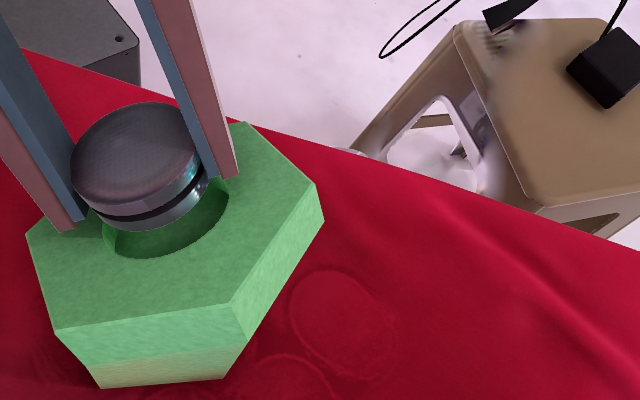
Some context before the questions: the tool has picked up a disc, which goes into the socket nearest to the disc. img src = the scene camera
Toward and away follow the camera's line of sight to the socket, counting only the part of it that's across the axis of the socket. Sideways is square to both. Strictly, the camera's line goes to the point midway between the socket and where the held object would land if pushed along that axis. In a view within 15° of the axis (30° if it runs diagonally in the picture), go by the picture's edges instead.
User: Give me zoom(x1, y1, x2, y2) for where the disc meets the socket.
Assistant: zoom(50, 70, 270, 290)
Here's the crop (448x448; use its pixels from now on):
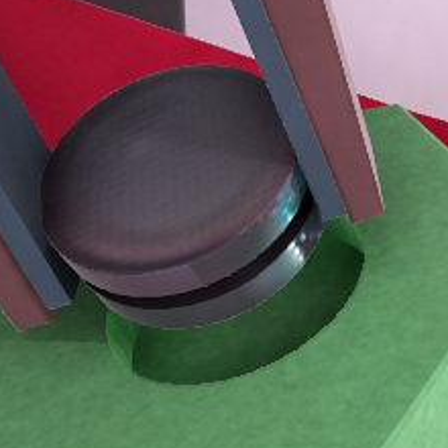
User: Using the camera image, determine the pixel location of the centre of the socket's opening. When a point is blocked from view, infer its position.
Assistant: (235, 281)
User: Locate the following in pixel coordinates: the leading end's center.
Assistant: (208, 222)
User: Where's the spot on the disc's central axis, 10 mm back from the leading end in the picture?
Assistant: (176, 176)
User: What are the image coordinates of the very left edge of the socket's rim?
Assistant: (108, 344)
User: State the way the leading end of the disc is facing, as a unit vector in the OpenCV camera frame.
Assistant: [0.13, 0.55, 0.83]
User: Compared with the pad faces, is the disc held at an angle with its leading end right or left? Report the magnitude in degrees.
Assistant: 0 deg
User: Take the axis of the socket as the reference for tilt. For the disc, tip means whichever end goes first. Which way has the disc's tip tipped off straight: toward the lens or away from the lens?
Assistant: Away from the lens, by 12°.
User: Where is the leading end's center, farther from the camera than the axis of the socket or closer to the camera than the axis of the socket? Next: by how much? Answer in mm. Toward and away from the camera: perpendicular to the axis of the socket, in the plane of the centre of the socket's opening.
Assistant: 5 mm farther
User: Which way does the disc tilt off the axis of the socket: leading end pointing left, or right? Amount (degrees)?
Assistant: 4 deg right
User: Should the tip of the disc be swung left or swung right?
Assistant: It should be swung left.
